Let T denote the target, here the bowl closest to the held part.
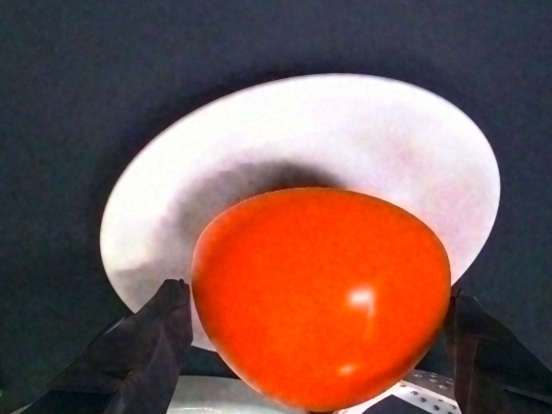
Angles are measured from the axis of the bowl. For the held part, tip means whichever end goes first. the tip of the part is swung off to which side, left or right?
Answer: right
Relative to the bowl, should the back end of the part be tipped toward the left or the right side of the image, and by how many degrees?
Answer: Toward the right side, 13.5 degrees
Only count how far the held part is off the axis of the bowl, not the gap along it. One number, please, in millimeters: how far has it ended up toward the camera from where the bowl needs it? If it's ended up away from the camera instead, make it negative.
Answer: +4 mm
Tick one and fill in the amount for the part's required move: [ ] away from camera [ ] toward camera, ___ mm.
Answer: Away from camera, 4 mm
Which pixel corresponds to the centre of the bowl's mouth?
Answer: (312, 248)
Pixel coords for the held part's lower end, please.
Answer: (319, 275)
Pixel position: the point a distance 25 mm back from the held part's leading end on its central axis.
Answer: (314, 386)
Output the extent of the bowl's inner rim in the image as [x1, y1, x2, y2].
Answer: [121, 98, 484, 345]
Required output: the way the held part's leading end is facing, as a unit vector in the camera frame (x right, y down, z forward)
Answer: [0.06, -0.65, 0.75]
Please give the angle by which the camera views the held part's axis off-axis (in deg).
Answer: 54.9 deg
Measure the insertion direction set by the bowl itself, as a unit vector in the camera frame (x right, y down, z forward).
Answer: [-0.17, -0.63, 0.76]
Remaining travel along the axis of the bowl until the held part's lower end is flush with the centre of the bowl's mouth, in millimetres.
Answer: 11 mm
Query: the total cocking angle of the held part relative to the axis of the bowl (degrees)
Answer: 13.6 deg
